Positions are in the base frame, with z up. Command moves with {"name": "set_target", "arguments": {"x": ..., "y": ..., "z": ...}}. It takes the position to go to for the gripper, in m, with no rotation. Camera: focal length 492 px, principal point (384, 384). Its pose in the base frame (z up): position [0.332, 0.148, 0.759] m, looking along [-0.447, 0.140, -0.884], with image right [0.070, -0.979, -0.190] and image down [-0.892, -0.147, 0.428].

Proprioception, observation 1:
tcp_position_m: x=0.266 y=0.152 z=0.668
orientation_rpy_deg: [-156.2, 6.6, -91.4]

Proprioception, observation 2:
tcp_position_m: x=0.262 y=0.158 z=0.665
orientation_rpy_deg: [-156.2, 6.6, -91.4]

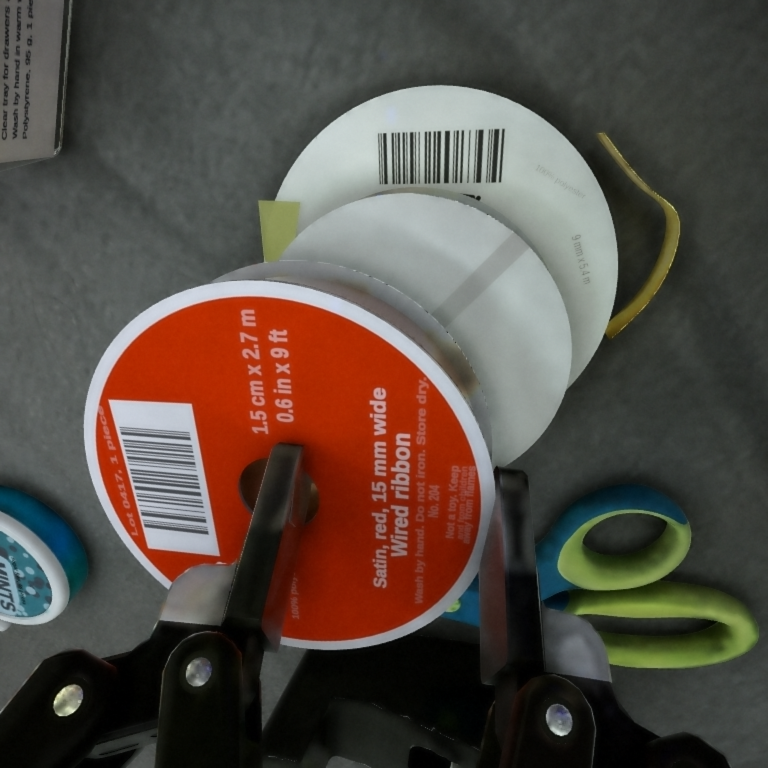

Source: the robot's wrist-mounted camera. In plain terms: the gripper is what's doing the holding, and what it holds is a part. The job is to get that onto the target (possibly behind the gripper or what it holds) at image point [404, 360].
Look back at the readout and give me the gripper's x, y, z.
x=0.262 y=0.158 z=0.665
